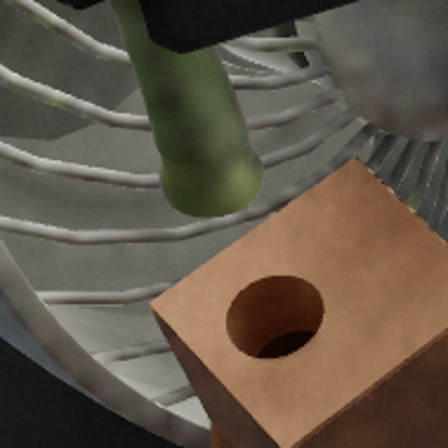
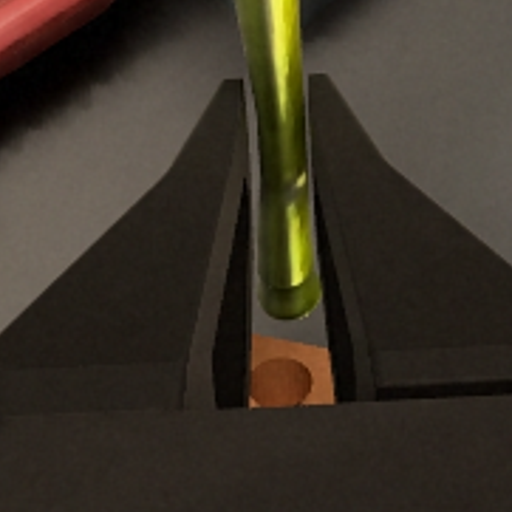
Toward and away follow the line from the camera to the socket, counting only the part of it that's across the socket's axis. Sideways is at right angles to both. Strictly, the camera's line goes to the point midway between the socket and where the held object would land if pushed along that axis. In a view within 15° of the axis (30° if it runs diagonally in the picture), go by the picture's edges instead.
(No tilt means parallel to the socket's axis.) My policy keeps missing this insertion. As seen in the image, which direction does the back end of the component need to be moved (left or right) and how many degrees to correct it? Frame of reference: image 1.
Left, 5 degrees
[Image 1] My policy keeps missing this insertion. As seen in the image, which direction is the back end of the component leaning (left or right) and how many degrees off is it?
Right, 5 degrees
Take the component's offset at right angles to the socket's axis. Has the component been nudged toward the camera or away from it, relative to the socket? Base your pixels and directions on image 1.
Away from it
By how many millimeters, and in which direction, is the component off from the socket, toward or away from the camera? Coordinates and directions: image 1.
3.2 mm away from the camera
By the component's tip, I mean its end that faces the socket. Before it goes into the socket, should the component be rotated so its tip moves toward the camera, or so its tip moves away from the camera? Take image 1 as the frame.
It should be rotated so its tip moves away from the camera.
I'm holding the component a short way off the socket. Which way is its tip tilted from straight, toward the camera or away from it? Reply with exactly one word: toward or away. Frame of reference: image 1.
toward
